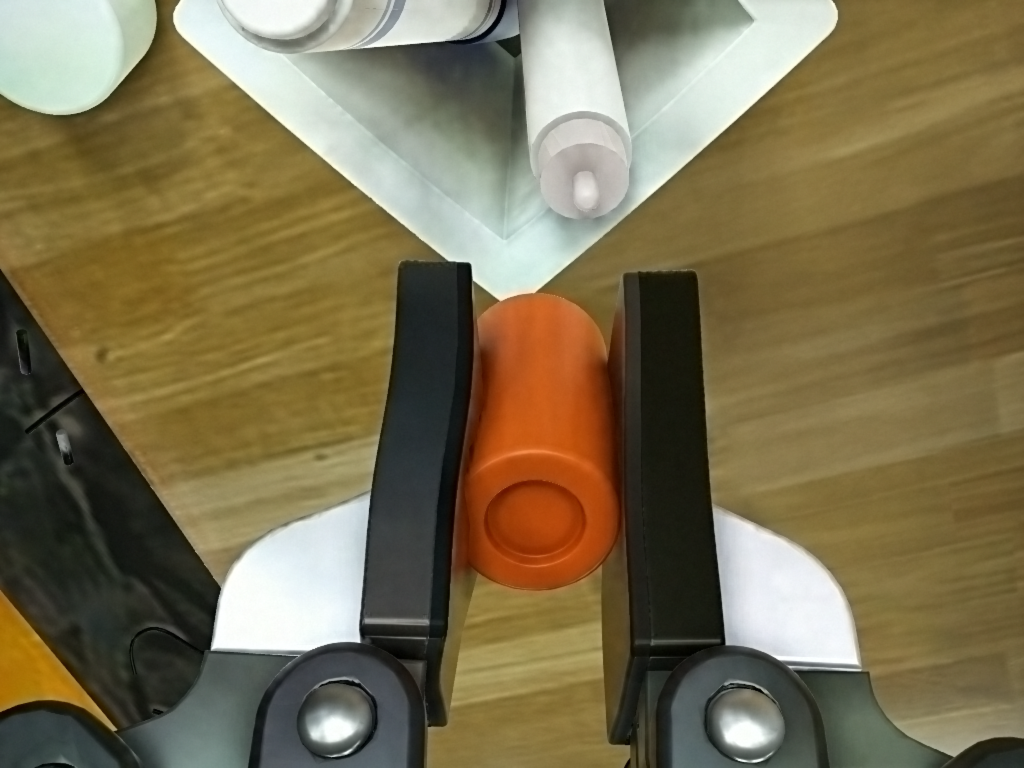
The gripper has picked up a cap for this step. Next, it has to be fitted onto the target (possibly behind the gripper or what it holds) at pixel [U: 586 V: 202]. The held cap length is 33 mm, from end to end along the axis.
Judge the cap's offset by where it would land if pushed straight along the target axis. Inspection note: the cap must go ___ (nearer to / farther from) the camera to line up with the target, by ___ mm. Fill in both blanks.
Nearer to, 3.9 mm

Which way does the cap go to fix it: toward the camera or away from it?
Toward the camera, 3.9 mm.

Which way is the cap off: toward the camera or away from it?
Away from the camera, 3.9 mm.

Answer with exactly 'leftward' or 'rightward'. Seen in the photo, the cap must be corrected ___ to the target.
rightward

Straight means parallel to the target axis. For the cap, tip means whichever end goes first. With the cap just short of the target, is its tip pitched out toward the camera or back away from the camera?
Back away from the camera

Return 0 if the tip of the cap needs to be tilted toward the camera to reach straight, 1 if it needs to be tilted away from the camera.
0
